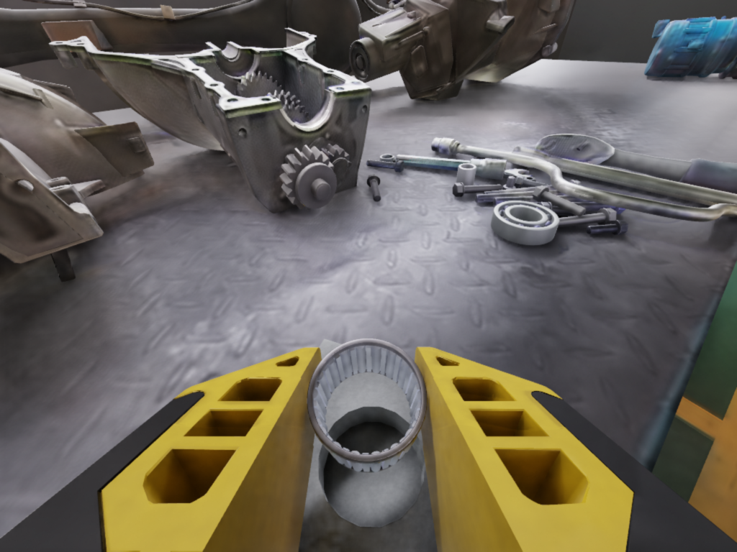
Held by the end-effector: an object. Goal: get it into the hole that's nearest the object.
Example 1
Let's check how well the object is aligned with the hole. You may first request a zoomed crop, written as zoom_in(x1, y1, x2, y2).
zoom_in(160, 262, 450, 552)
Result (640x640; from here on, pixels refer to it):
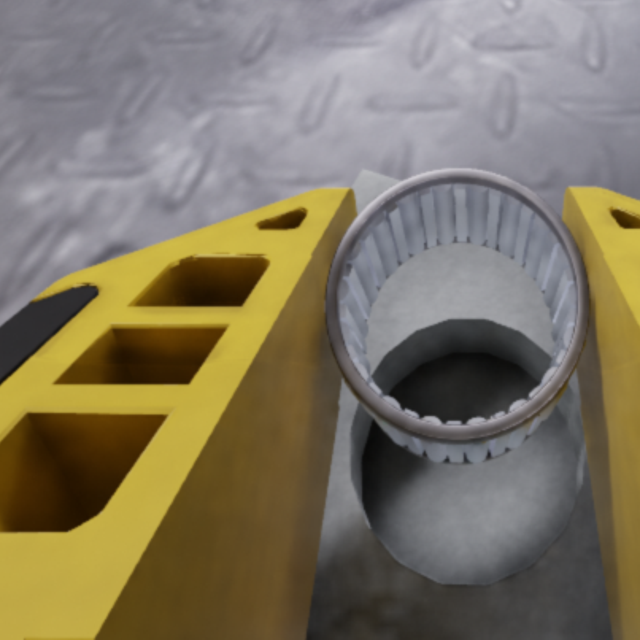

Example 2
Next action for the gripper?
Swing the object's rear end 10 degrees away from the camera, pivoting on its lower end. Shift the object 7.5 mm towards the camera. Then push it straight in.

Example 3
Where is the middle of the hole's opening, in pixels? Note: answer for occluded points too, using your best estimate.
(466, 433)

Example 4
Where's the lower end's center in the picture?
(459, 337)

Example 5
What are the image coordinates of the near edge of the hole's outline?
(477, 586)

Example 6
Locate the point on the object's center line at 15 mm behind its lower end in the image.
(458, 305)

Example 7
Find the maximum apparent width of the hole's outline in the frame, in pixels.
268

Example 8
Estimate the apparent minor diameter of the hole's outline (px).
233

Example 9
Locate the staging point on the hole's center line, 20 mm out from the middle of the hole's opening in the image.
(462, 380)

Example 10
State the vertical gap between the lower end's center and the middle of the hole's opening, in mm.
16.2

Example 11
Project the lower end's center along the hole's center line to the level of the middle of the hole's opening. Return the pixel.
(463, 382)

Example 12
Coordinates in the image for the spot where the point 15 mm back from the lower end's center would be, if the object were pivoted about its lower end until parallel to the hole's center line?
(456, 286)

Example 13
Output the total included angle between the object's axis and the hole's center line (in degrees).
10
